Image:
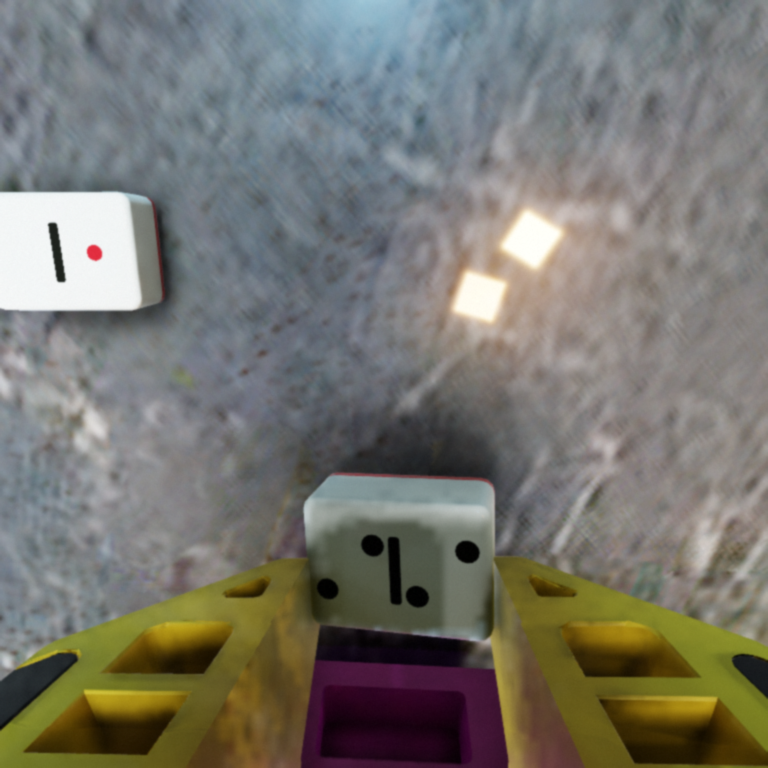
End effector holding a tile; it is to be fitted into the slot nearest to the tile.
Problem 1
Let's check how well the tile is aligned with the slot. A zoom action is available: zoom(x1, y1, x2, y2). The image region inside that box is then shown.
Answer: zoom(230, 318, 680, 768)
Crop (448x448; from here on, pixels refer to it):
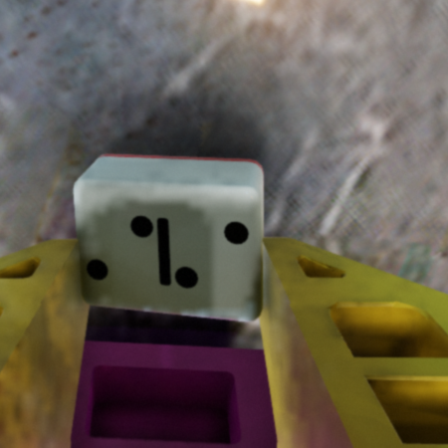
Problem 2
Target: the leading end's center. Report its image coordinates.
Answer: x=174, y=292
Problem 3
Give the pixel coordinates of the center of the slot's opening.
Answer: x=163, y=402
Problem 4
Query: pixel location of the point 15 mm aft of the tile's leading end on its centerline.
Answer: x=171, y=207
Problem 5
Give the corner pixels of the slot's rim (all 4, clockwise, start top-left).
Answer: x=93, y=364, x=233, y=371, x=242, y=444, x=83, y=436
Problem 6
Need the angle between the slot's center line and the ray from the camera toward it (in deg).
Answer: 30.4°
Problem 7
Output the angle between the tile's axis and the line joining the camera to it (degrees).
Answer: 57.1°
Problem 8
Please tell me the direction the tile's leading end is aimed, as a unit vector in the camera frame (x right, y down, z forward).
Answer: [0.04, 0.98, 0.17]
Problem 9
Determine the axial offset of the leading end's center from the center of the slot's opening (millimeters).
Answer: 34 mm
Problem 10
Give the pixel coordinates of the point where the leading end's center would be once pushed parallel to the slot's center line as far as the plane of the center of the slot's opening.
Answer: x=163, y=411
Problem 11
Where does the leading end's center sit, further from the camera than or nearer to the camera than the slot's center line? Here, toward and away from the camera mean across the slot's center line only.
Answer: nearer
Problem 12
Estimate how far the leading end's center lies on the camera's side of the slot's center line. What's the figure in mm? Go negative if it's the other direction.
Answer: 2
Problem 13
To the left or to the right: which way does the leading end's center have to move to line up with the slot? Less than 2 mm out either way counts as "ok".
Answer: ok
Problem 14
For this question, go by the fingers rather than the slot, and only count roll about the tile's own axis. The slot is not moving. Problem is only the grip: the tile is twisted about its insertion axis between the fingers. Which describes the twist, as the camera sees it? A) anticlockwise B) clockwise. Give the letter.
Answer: B
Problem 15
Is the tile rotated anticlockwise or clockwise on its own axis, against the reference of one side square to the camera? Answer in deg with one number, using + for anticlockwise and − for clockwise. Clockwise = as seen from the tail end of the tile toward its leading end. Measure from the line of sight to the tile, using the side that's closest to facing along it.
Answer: -11.9
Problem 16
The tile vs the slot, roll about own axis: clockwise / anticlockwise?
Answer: clockwise
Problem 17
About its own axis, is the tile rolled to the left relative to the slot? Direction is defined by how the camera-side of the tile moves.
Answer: yes
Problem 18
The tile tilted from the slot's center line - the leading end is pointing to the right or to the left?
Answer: right
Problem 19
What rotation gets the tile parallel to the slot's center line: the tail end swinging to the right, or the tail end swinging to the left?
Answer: right
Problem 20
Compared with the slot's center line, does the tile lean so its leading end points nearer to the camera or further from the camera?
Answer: nearer
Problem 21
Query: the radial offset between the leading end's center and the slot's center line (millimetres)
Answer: 2 mm
